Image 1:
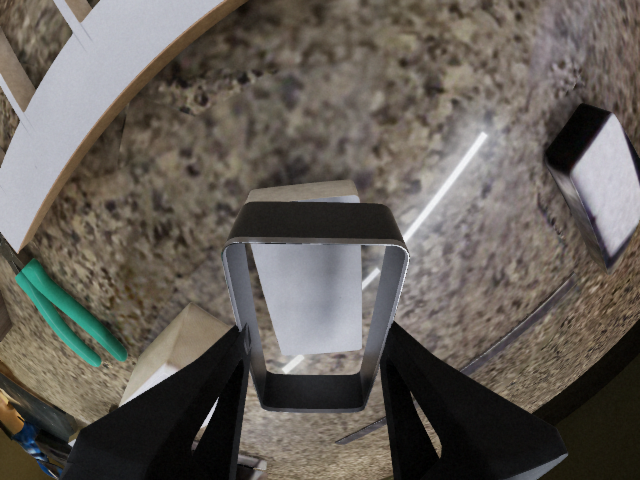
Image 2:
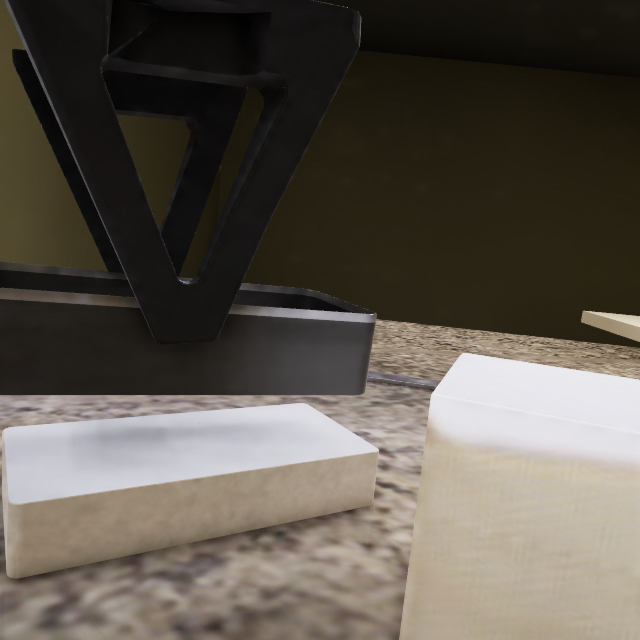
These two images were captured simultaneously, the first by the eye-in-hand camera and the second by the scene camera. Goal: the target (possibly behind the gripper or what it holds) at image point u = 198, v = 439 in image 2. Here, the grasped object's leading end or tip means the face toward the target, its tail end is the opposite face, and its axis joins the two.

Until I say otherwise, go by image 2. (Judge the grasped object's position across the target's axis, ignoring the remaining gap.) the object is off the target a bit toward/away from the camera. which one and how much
toward, 1.3 mm
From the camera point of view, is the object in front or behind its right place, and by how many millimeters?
In front, 1.3 mm
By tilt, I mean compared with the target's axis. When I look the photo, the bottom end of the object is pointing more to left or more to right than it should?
left
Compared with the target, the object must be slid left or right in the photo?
Right
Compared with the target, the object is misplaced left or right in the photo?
Left
